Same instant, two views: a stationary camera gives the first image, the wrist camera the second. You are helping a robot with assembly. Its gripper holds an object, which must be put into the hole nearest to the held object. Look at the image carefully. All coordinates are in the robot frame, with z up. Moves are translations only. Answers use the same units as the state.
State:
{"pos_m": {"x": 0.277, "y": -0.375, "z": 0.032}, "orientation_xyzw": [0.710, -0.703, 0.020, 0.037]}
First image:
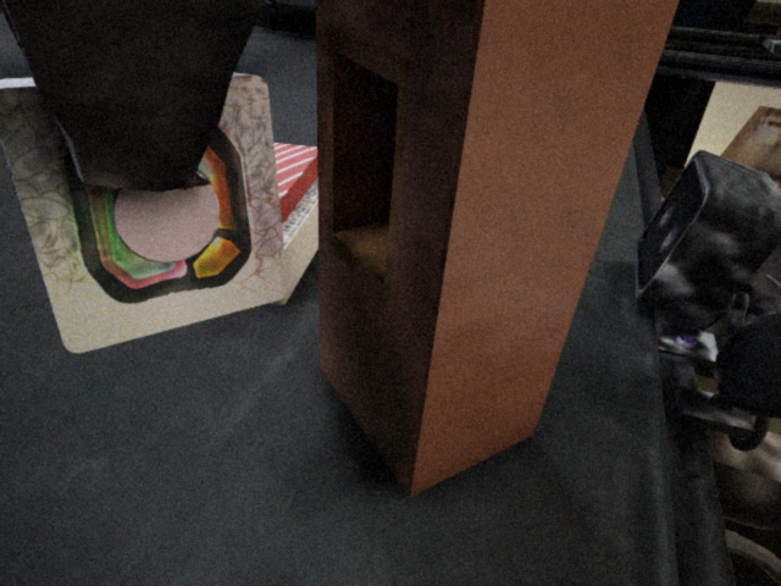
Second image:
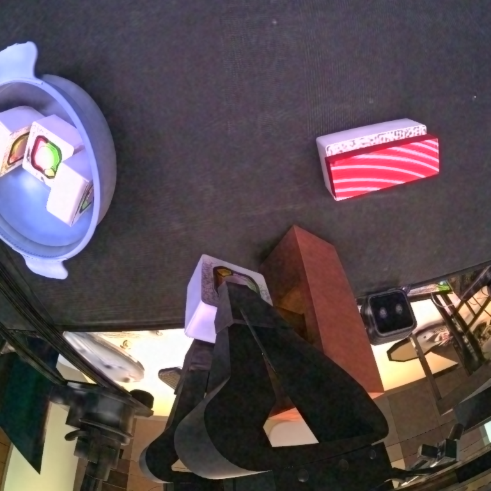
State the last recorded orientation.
[0.710, -0.703, 0.020, 0.037]
